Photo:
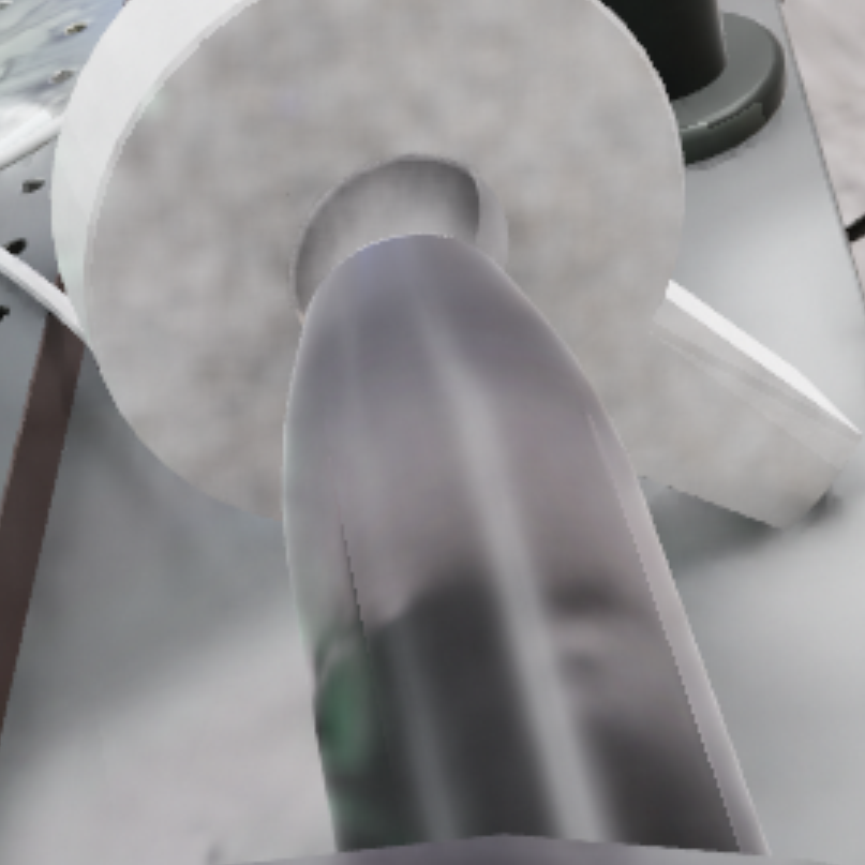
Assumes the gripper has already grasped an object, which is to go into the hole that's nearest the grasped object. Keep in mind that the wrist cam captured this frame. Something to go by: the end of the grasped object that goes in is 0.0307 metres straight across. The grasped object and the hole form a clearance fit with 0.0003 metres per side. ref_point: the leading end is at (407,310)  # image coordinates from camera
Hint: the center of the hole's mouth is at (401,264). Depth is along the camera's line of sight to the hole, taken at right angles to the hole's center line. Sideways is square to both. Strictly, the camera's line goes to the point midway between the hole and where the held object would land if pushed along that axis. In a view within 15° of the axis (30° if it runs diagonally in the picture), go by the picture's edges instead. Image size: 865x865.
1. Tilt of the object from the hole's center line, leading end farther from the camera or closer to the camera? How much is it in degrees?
5° closer

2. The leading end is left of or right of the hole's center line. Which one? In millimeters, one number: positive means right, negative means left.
-2.8

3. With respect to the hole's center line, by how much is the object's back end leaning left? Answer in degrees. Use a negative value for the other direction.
14

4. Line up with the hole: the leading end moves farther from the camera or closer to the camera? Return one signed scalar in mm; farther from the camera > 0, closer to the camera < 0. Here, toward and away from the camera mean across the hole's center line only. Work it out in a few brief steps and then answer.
Leading end at (407,310), hole at (401,264)
Gap along the axis ≈ 24.2 mm
Pushed straight in, it lands at (346,225)
Its miss has a component of 63.8 px closer to the camera
Scale that way ≈ 6.51 px/mm
Offset = 63.8 / 6.51 = 9.8 mm
Answer: 9.8

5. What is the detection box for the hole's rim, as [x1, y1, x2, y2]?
[289, 154, 508, 367]

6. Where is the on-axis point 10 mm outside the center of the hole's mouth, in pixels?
(426,298)

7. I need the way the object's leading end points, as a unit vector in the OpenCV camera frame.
[-0.18, -0.75, 0.64]

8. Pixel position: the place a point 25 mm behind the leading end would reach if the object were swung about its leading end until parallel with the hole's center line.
(481,413)
